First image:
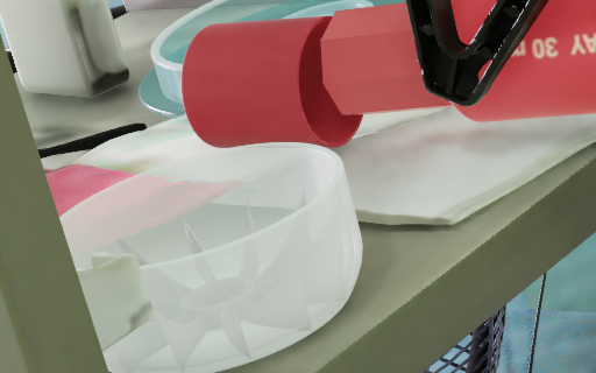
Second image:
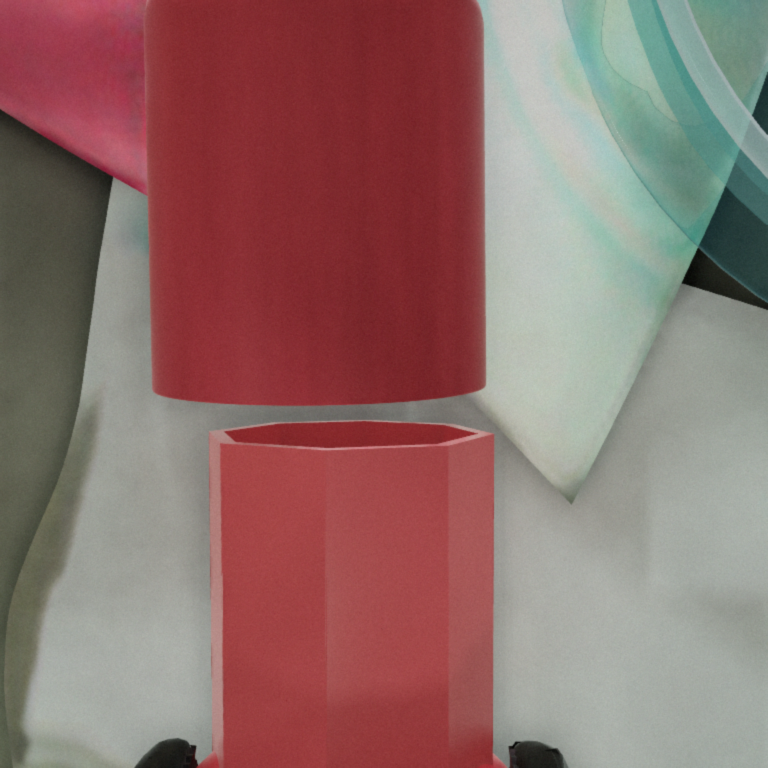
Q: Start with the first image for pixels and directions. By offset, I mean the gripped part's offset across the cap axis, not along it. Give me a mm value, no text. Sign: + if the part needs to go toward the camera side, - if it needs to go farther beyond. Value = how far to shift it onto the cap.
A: 1.8

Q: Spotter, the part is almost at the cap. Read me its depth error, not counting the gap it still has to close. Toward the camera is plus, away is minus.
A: -1.8 mm

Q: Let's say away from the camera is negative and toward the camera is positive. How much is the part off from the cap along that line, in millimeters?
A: -1.8 mm

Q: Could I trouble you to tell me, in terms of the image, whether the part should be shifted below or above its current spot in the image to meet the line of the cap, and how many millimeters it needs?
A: Below, 4.7 mm

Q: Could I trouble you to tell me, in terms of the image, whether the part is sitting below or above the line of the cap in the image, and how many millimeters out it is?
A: Above, 4.7 mm

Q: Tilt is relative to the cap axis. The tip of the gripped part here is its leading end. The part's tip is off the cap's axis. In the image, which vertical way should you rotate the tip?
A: Up

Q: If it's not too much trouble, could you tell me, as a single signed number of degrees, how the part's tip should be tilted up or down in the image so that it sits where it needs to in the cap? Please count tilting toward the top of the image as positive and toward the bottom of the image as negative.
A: +2.8°

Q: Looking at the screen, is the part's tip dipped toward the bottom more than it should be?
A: Yes
